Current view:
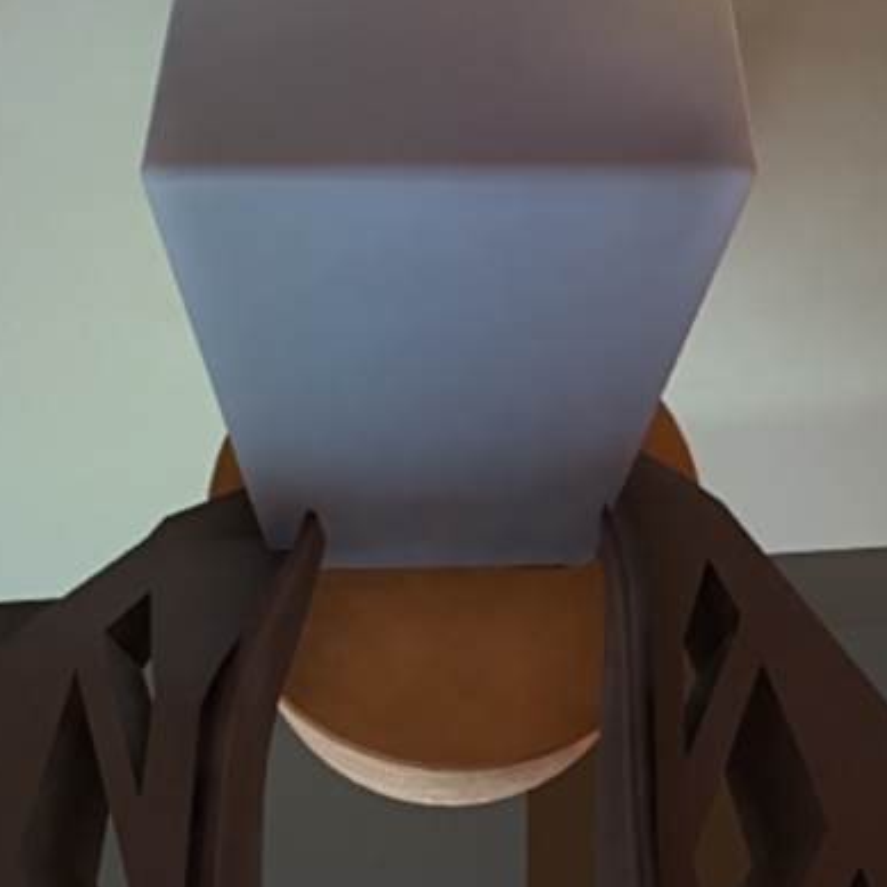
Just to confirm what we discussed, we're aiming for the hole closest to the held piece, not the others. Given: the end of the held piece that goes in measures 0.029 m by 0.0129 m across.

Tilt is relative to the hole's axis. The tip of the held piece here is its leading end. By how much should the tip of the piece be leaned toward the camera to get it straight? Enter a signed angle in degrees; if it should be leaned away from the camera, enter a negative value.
-4°
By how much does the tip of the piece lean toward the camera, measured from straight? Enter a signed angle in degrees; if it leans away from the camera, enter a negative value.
4°
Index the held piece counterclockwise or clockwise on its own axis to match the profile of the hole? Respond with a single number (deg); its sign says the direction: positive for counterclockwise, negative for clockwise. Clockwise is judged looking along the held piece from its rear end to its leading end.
-2
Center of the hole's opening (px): [456, 508]
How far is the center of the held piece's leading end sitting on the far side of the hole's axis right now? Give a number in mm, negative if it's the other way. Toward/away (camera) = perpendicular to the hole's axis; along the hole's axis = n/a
-8.3
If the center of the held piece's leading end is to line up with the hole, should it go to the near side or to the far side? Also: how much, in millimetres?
8.3 mm to the far side
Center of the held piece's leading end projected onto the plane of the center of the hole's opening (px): [433, 578]
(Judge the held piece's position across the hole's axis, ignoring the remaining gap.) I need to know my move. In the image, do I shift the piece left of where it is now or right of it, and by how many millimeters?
Right of it, 2.3 mm
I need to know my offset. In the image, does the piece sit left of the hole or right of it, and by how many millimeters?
Left of it, 2.3 mm
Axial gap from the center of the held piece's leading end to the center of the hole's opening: 23.9 mm
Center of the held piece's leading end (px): [434, 509]
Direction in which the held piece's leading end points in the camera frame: [-0.03, 0.47, 0.88]
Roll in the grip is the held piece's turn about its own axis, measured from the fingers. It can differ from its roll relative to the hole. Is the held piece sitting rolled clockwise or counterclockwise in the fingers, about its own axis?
Counterclockwise
